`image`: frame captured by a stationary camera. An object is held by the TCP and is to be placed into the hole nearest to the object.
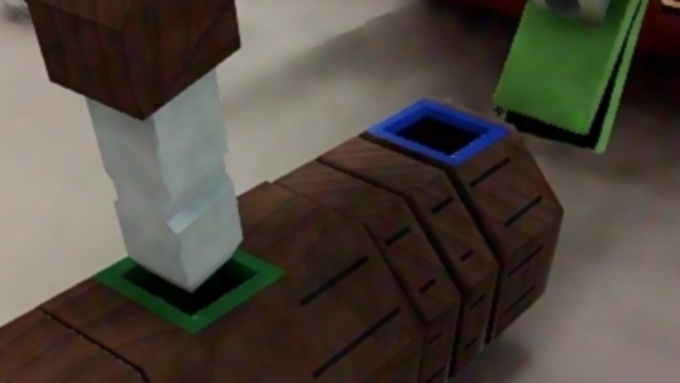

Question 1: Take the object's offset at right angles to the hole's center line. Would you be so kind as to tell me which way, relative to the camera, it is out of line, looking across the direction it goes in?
Toward the camera
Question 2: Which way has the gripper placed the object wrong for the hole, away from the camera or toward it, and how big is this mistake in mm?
Toward the camera, 4.9 mm.
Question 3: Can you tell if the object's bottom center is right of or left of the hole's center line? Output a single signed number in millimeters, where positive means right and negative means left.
-0.1
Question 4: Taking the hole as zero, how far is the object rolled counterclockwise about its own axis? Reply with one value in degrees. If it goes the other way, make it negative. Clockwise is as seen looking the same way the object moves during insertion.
1
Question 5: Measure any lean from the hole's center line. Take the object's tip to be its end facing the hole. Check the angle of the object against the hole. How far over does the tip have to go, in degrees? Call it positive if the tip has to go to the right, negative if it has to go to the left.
-9°
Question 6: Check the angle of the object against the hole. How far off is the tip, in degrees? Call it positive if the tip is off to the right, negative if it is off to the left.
+9°
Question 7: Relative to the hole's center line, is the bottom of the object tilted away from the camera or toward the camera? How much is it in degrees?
away, 10°
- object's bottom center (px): (189, 264)
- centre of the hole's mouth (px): (189, 274)
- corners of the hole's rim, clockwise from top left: (123, 275), (188, 239), (255, 273), (191, 313)
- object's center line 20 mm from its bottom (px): (165, 155)
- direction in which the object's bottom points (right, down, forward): [0.09, 0.72, 0.69]
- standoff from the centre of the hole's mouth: 5.1 mm
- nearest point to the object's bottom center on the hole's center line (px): (189, 246)
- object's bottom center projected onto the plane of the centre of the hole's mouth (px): (189, 292)
